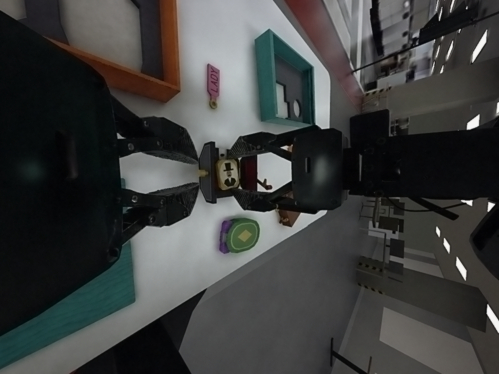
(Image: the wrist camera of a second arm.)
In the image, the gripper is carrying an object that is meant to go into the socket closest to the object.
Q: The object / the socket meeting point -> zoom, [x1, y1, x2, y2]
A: [170, 120, 270, 220]
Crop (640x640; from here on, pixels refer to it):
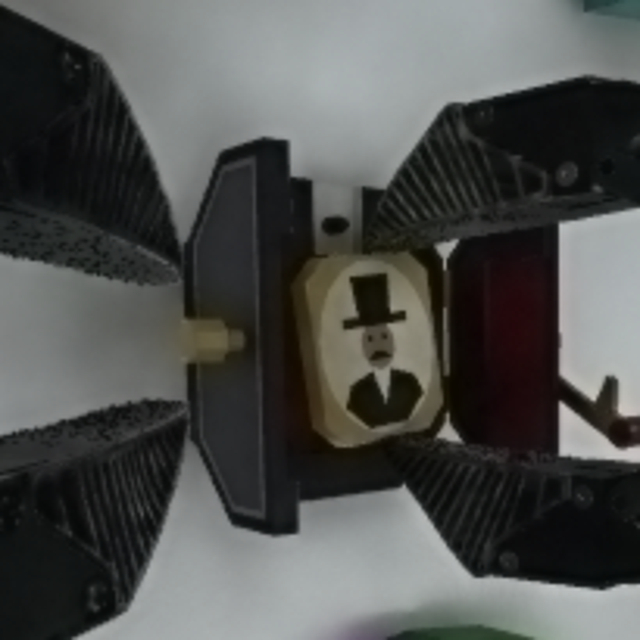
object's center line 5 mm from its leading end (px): (374, 346)
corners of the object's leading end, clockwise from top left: (286, 261), (408, 249), (431, 423), (315, 451)
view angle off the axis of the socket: 38 deg
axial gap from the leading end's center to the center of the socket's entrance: 8.2 mm
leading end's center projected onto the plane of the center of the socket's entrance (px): (343, 347)
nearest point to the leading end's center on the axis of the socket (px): (362, 356)
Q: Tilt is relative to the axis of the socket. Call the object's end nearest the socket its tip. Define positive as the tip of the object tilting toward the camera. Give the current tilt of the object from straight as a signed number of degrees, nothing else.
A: -4
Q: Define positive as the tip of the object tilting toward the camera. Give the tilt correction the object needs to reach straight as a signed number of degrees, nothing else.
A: 4
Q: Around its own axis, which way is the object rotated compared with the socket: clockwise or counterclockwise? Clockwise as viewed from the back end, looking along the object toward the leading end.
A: counterclockwise
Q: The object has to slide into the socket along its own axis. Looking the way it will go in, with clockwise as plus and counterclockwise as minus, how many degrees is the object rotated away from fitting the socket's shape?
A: -8°
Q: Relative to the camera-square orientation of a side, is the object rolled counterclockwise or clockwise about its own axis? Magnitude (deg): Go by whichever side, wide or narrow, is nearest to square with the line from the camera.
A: 6 deg counterclockwise
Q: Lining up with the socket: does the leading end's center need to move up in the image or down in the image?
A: down
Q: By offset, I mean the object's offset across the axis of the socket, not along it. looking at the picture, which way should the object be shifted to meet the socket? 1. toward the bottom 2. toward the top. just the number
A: 1
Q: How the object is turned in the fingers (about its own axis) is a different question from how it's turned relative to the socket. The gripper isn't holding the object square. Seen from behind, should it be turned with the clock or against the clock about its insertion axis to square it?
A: It should be turned with the clock.
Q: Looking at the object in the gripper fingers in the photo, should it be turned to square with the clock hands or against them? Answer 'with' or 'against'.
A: with
